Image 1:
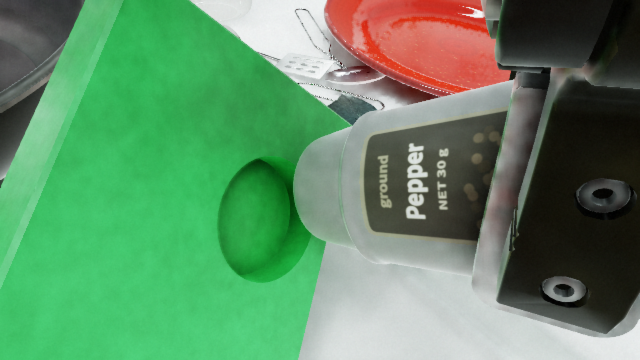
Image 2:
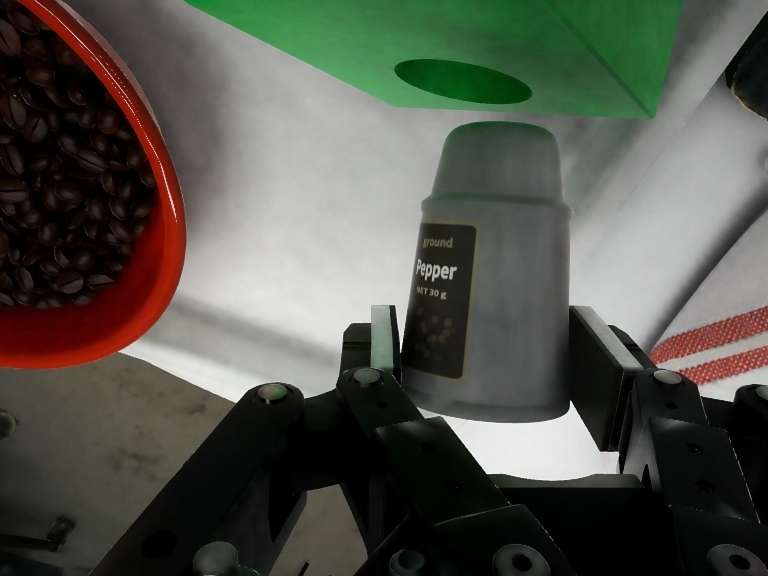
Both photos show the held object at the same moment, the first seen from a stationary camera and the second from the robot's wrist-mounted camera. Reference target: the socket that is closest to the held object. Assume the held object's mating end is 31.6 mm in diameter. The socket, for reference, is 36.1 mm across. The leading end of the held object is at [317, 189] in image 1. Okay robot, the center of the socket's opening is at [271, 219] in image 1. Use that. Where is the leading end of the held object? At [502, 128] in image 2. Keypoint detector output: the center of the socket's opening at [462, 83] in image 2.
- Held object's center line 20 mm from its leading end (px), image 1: [380, 186]
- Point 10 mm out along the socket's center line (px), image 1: [296, 222]
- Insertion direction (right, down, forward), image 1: [-0.75, -0.03, 0.66]
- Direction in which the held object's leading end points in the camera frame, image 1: [-0.82, 0.04, 0.57]
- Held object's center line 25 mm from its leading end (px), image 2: [494, 225]
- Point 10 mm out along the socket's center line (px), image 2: [454, 122]
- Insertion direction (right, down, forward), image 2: [0.20, -0.98, -0.08]
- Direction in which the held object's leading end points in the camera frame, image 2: [0.07, -0.99, -0.09]
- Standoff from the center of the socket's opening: 9.5 mm
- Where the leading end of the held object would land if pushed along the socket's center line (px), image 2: [510, 91]
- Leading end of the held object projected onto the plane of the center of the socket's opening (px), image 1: [294, 187]
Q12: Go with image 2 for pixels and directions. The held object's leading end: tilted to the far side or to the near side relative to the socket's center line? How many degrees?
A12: 1 degree to the near side
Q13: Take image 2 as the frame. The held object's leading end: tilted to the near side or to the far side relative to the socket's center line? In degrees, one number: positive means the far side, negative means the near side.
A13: -1
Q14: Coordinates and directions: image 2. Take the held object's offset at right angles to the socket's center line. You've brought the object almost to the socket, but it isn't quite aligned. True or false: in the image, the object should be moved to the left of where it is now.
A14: True
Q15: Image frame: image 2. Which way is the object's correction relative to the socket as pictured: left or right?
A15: Left
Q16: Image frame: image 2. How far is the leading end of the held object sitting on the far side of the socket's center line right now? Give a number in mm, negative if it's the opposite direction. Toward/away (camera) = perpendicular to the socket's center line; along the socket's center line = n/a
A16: -1.2
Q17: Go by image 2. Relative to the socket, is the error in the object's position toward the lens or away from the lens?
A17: Toward the lens
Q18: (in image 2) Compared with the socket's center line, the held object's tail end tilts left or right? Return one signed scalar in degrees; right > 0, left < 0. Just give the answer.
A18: 8
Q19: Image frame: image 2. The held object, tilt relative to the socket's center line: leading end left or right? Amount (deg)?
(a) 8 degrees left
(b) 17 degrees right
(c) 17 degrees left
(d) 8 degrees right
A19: a
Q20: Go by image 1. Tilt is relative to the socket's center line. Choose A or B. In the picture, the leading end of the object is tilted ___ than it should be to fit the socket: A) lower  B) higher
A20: A
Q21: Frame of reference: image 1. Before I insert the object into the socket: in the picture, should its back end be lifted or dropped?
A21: Dropped
